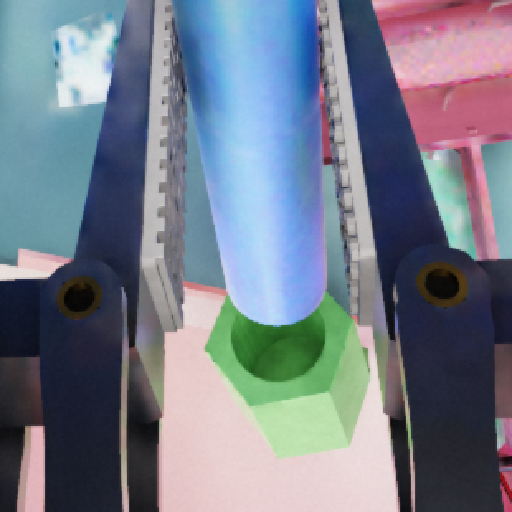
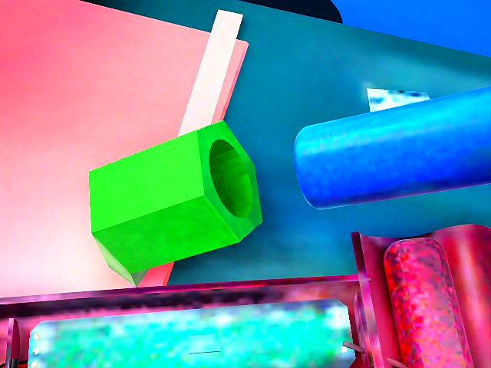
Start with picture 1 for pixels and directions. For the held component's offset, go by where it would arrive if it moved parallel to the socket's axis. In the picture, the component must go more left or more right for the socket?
More left

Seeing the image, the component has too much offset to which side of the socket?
The right

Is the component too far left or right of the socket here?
right

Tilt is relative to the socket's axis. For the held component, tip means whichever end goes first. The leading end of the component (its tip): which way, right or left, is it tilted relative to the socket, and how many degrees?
Left, 7°

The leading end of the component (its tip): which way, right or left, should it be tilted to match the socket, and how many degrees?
Right, 7°

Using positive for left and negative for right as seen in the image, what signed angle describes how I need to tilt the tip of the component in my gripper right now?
-7°

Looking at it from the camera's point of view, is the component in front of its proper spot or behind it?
behind

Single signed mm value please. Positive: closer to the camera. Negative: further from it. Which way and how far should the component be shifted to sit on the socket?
1
